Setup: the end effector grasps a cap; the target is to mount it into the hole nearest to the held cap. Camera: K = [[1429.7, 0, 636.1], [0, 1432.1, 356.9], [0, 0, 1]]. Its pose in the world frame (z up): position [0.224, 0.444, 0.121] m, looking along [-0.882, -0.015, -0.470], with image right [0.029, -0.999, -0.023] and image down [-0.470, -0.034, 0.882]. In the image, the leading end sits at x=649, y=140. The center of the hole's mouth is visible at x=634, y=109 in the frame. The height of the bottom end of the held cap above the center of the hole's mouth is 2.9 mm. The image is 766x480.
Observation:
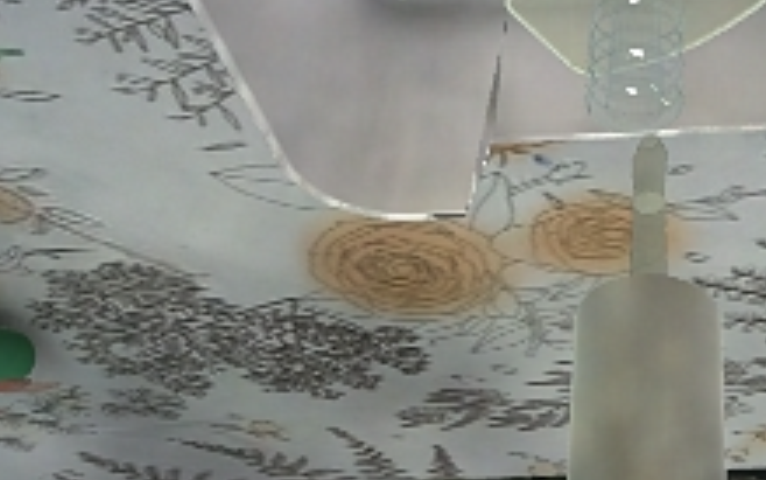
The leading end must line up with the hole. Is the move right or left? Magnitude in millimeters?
Left, 1.9 mm

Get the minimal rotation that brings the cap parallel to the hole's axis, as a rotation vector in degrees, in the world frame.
[0, -9, 0]

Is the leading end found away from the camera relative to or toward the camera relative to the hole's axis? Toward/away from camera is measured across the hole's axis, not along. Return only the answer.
Away

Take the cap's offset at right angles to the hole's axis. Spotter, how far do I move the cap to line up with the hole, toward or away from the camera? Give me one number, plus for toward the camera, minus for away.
+2.0 mm

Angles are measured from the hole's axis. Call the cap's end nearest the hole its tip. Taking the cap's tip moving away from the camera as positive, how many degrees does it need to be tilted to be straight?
-9°

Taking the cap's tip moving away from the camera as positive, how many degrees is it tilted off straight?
9°

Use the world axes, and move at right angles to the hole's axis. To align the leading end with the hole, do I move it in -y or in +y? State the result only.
+y
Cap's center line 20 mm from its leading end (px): x=648, y=269
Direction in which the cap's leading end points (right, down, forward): [0.01, -0.79, 0.61]
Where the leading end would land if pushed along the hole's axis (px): x=650, y=120
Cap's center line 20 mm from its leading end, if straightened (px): x=646, y=287
